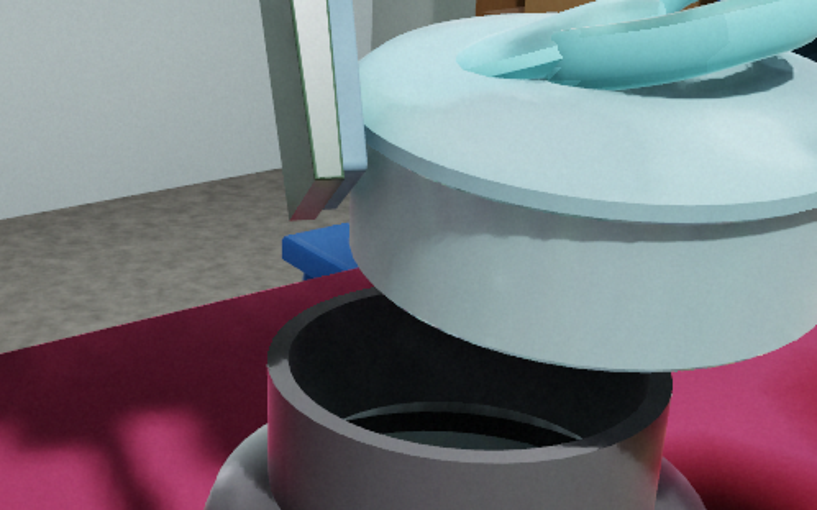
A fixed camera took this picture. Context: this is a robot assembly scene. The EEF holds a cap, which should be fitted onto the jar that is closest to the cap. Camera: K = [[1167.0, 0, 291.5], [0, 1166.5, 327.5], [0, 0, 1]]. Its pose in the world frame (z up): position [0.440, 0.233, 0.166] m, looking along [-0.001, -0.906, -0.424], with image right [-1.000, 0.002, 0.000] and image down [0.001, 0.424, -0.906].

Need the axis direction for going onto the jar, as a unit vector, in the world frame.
[0.00, 0.00, -1.00]
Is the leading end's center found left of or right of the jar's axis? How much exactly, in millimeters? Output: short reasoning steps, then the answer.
Leading end at [581, 250], jar at [465, 358]
Gap along the axis ≈ 16.6 mm
Pushed straight on, it lands at [569, 358]
Its miss has a component of 103.2 px right
Scale that way ≈ 7.12 px/mm
Offset = 103.2 / 7.12 = 14.5 mm
=> right, 14.5 mm
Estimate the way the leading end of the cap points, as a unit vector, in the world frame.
[0.01, -0.10, -1.00]
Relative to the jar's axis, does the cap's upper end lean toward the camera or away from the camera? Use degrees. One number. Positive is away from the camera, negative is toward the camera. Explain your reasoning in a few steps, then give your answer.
Leading end at [581, 250]
30 mm back along its center line: [615, 33]
If it were straight, that would be at [606, 28]
The difference has a component of 4.2 px toward the camera
At about 1.53 px/mm, that's 4.2 / 1.53 = 2.7 mm
Its upper end leans asin(2.7 / 30) = 5° that way, so its leading end points away from the camera
=> -5
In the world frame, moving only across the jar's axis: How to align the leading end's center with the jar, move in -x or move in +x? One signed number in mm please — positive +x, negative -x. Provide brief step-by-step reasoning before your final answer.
Move right ≈ -14.5 mm, along [-0.98, 0.21, 0.00]
Move away from the camera ≈ -2.9 mm, along [-0.21, -0.98, 0.00]
x: -14.5 × -0.98 + -2.9 × -0.21 = 14.8 mm
=> 14.8
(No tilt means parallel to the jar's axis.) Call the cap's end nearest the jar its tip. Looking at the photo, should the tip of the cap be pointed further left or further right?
It should be pointed further right.
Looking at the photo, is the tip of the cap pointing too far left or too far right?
It's pointing too far left.
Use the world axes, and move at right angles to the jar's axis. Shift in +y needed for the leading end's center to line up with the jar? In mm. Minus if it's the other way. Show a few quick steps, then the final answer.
Move right ≈ -14.5 mm, along [-0.98, 0.21, 0.00]
Move away from the camera ≈ -2.9 mm, along [-0.21, -0.98, 0.00]
y: -14.5 × 0.21 + -2.9 × -0.98 = -0.2 mm
=> -0.2
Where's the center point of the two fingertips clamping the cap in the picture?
[600, 179]
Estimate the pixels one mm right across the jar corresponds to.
7.1
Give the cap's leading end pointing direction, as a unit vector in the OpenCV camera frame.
[-0.01, 0.86, 0.51]
